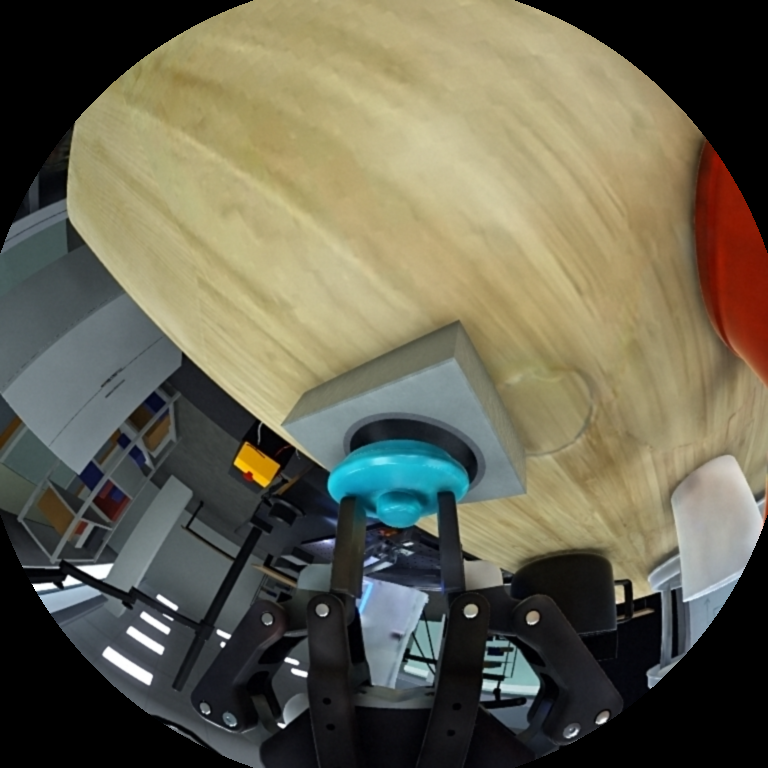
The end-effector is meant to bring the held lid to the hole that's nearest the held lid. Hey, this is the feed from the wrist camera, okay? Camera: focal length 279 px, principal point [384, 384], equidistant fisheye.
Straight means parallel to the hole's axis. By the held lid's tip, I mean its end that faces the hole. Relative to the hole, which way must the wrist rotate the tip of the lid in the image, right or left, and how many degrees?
Right, 16 degrees
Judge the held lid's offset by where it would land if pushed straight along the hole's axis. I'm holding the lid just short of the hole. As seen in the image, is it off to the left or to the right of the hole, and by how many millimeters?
To the left, 4.7 mm
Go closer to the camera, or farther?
Farther.
